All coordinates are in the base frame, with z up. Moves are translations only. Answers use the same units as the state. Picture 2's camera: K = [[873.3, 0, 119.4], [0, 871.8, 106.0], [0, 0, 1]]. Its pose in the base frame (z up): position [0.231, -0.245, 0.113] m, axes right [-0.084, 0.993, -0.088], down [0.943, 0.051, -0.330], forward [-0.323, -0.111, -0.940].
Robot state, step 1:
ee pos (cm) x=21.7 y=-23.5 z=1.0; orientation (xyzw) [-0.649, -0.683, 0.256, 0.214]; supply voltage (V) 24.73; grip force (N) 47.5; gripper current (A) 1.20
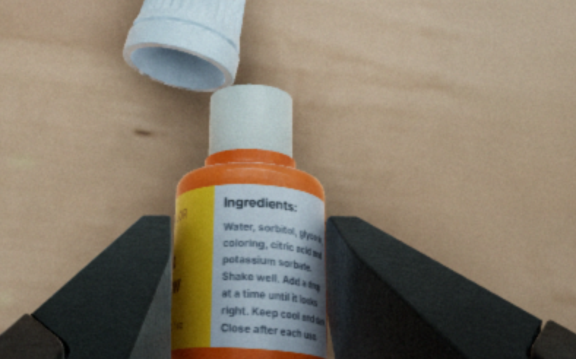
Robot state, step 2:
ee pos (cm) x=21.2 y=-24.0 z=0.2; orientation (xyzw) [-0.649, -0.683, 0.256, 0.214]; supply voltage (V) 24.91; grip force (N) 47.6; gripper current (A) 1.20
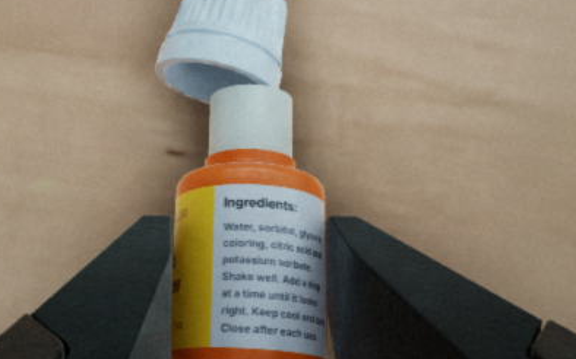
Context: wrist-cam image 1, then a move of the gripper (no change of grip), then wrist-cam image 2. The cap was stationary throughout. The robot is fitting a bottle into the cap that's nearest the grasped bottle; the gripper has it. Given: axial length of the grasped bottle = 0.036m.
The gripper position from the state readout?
x=21.2 y=-24.0 z=0.2
